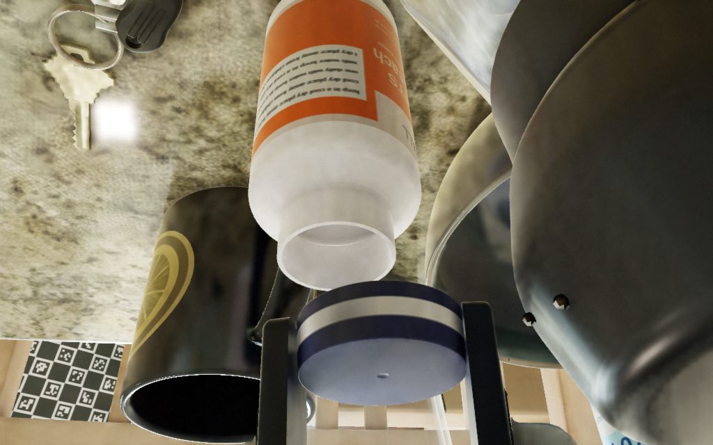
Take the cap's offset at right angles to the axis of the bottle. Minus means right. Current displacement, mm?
-10 mm
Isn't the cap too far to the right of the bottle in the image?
Yes
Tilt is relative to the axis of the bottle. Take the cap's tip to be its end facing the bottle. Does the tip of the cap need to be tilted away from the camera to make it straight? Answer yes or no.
yes
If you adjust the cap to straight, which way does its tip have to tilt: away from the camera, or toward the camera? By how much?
Away from the camera, 2 degrees
